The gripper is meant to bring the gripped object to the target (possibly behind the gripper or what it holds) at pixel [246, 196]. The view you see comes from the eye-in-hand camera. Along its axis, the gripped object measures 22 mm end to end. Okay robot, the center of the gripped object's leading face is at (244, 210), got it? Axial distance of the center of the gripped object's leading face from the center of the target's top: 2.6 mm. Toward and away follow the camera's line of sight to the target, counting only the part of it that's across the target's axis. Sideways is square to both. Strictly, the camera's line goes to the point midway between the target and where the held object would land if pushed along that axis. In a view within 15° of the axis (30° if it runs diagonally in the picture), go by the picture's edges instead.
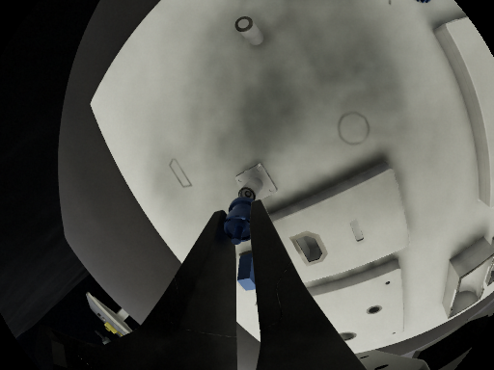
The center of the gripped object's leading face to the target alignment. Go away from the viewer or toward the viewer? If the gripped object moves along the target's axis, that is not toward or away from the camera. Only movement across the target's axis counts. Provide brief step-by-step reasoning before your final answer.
Leading end at (244, 210), target at (246, 196)
Gap along the axis ≈ 2.6 mm
Pushed straight on, it lands at (246, 207)
Its miss has a component of 9.3 px away from the viewer
Scale that way ≈ 1.81 px/mm
Offset = 9.3 / 1.81 = 5.1 mm
Answer: toward
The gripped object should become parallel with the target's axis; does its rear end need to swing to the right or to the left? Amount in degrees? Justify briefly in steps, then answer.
Leading end at (244, 210)
20 mm back along its center line: (236, 237)
If it were straight, that would be at (227, 234)
The difference has a component of 9.2 px to the right
At about 2.66 px/mm, that's 9.2 / 2.66 = 3.5 mm
Its rear end leans asin(3.5 / 20) = 10° that way, so its leading end points to the left
Answer: left, 10°
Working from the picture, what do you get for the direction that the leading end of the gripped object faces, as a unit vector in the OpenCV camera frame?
[0.14, -0.41, 0.90]
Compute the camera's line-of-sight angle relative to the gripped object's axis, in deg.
33°
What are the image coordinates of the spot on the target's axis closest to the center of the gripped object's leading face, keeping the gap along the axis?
(244, 198)
